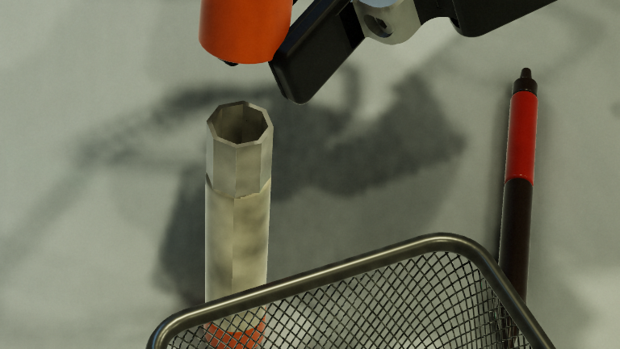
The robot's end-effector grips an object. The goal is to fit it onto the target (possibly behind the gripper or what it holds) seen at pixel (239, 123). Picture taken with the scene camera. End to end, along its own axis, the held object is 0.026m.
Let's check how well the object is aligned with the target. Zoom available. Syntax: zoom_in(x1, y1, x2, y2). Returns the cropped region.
zoom_in(160, 0, 440, 280)
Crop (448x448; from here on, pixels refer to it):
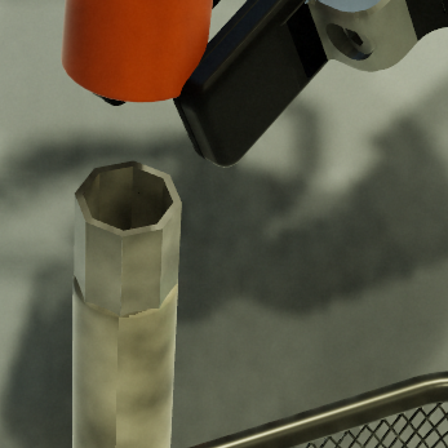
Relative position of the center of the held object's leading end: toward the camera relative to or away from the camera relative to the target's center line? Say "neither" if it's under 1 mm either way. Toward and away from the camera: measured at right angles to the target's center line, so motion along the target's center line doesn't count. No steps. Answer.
Toward
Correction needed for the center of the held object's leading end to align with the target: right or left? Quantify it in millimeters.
0 mm
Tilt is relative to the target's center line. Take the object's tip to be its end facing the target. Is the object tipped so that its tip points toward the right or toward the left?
Its tip points toward the left.
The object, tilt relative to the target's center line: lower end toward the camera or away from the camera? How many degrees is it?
Toward, 12 deg
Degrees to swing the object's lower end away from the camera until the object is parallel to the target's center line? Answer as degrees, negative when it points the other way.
12
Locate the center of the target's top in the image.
[127, 197]
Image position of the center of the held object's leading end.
[132, 66]
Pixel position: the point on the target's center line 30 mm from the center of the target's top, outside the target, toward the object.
[131, 75]
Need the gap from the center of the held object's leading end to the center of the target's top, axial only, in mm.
36 mm
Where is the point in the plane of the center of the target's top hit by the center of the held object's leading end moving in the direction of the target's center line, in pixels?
[128, 216]
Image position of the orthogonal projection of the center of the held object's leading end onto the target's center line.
[132, 47]
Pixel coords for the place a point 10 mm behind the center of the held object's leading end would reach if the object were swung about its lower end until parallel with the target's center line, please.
[133, 22]
